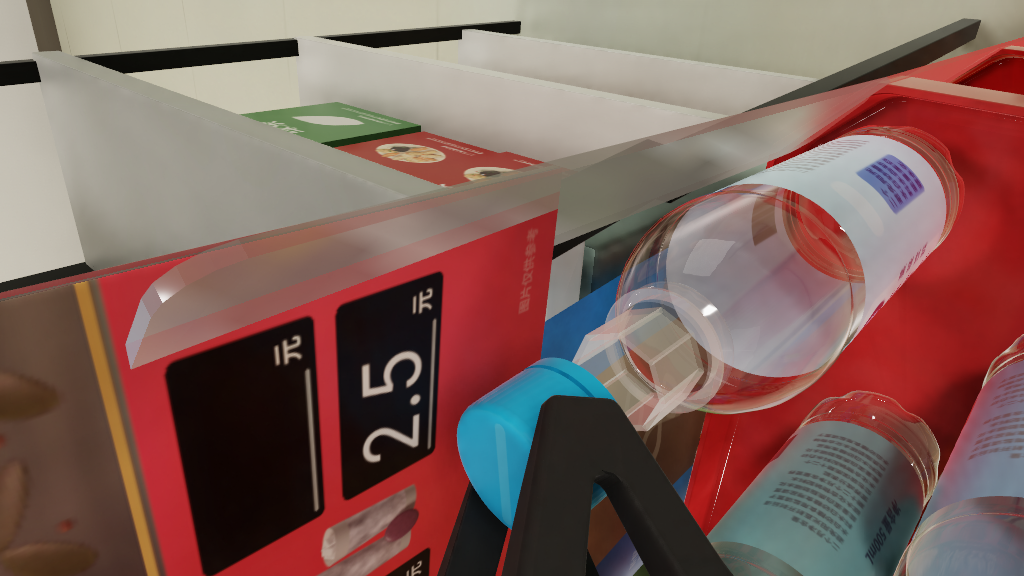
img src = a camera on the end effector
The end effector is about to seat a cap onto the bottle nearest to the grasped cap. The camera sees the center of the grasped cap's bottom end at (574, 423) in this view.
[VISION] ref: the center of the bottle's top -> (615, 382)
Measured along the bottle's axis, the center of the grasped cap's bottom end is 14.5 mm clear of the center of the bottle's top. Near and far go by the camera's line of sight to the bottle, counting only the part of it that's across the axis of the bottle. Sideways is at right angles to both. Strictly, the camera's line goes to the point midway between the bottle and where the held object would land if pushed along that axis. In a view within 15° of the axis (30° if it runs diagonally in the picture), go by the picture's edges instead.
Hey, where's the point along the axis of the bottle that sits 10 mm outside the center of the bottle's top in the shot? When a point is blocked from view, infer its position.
(588, 401)
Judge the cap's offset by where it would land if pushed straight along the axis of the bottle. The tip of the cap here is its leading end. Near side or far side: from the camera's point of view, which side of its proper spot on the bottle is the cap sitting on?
Far side
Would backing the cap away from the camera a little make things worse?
Yes
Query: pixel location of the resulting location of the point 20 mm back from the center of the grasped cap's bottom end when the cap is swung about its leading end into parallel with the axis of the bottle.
(509, 470)
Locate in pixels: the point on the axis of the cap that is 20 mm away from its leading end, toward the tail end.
(505, 475)
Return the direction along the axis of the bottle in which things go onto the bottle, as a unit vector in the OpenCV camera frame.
[0.67, -0.30, 0.68]
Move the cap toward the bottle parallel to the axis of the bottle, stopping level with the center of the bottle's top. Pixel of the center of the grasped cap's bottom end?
(614, 394)
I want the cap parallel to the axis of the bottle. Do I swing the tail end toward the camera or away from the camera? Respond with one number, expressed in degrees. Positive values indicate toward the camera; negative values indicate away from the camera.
6
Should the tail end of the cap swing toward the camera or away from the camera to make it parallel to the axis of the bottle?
toward
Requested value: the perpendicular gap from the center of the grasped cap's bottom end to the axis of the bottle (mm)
3.1 mm
